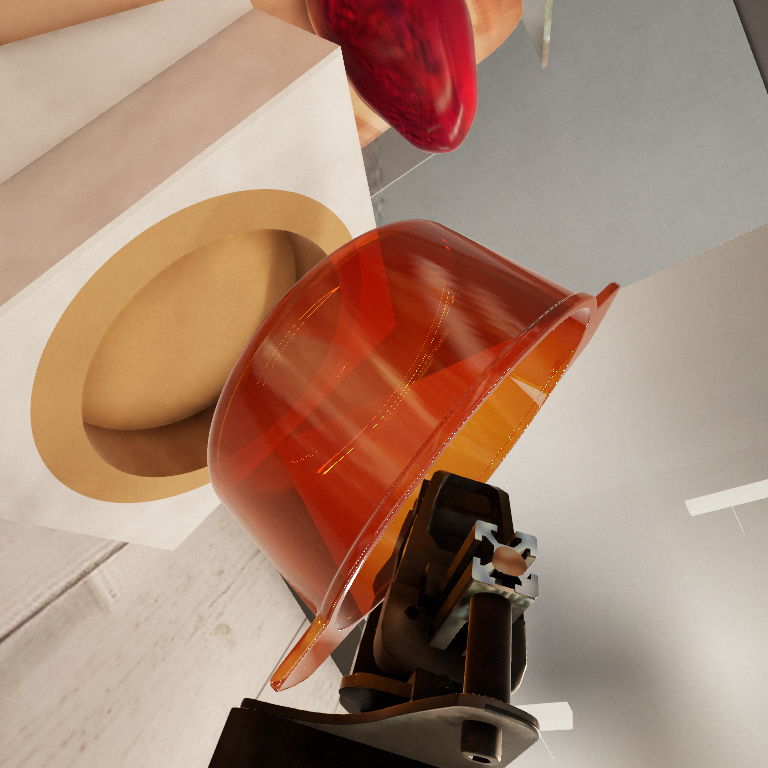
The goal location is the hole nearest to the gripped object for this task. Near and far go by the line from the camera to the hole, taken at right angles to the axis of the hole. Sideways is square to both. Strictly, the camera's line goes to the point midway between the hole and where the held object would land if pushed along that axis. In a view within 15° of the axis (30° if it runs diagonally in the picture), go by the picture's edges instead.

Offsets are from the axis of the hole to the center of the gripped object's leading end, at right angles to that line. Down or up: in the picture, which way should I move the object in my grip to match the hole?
down
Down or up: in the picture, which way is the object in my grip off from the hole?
up
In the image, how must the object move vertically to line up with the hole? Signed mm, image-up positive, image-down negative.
-17.2 mm
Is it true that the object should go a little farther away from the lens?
Yes
